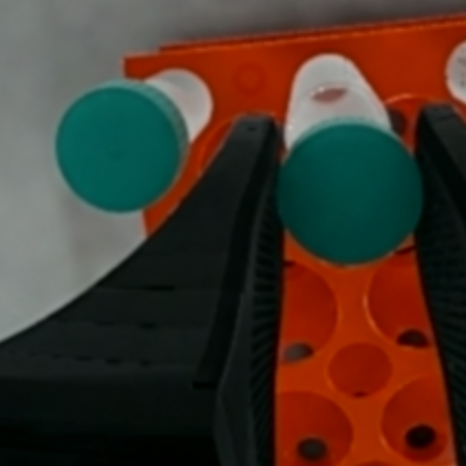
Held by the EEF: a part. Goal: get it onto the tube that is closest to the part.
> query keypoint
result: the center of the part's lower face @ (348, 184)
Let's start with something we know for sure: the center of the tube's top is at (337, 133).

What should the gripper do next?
Swing the part's rear end 4° down in the image, pivoting on its leading end. Move the part 1 mm left and 7 mm up in the image. Then push it straight on.
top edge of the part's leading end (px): (348, 115)
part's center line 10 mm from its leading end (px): (350, 195)
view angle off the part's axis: 9°
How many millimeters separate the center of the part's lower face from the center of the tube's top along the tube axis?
Hard to tell from nearly end-on: roughly 0 to 8 mm. A look from the side would help.
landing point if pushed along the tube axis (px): (346, 178)
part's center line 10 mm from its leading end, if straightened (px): (351, 200)
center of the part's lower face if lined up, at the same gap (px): (338, 138)
